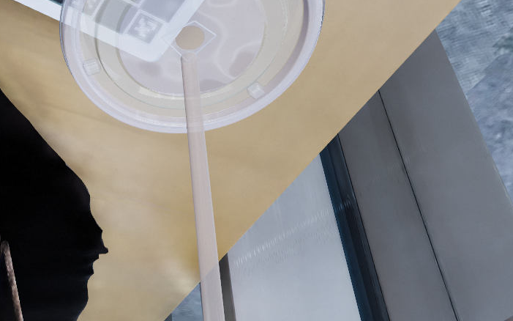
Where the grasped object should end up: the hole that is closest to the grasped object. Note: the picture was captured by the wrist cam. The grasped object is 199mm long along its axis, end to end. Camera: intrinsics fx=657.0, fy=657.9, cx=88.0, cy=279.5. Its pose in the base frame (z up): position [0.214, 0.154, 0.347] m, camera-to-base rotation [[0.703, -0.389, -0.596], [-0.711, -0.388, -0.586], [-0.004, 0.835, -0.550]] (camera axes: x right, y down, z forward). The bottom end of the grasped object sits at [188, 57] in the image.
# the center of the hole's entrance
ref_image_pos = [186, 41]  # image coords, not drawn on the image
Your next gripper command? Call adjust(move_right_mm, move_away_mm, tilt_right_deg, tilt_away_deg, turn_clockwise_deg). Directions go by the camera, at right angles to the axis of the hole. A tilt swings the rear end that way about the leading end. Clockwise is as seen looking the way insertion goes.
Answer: adjust(0.1, 2.9, 1, 0, 0)
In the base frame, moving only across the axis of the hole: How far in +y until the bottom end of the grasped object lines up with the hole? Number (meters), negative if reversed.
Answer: -0.003
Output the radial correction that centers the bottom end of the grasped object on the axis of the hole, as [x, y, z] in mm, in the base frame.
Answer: [-1.5, -2.6, 0.0]
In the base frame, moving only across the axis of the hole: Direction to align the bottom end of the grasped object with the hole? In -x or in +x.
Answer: -x
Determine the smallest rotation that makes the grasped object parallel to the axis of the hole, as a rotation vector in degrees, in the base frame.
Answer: [1, 1, 0]
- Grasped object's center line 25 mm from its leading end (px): [193, 103]
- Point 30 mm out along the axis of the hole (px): [193, 94]
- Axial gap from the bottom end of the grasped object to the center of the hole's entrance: 0.013 m
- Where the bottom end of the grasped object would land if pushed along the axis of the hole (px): [185, 35]
